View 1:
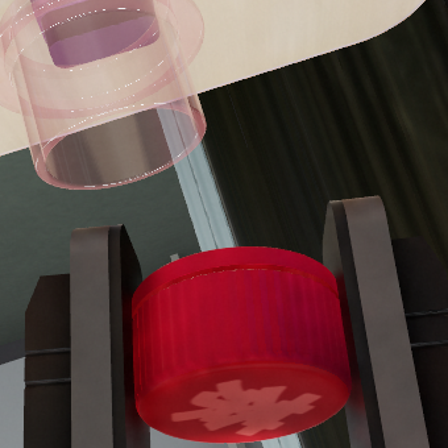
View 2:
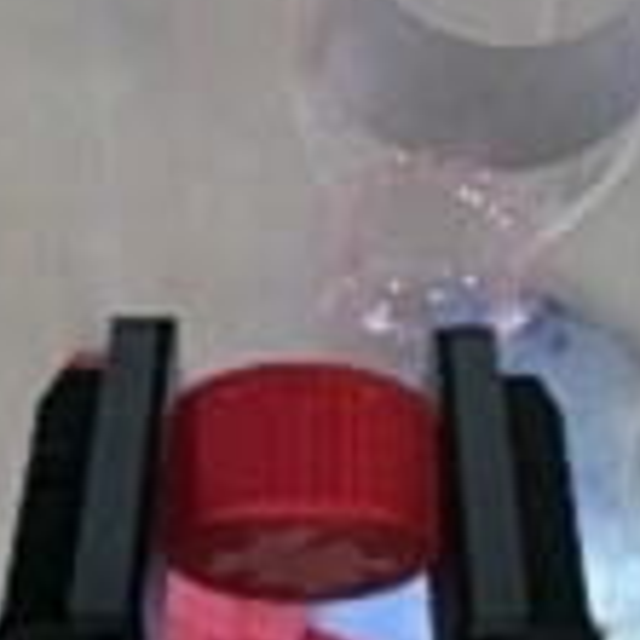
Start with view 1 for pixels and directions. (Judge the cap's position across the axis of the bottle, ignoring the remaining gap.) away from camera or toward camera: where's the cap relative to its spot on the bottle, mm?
away from camera, 7 mm
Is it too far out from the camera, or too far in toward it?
Too far out from the camera, 7 mm.
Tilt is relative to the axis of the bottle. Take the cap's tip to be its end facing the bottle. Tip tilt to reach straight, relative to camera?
16.6° toward the camera.
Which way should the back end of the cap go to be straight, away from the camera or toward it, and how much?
Away from the camera, 16.6 degrees.
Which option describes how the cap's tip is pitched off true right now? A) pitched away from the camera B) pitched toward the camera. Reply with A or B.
A
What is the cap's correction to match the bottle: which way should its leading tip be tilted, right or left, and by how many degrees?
Left, 11.5 degrees
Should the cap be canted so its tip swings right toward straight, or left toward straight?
Left
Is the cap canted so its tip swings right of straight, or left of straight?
Right
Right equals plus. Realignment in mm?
-9 mm
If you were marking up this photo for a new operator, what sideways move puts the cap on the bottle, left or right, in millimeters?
Left, 9 mm
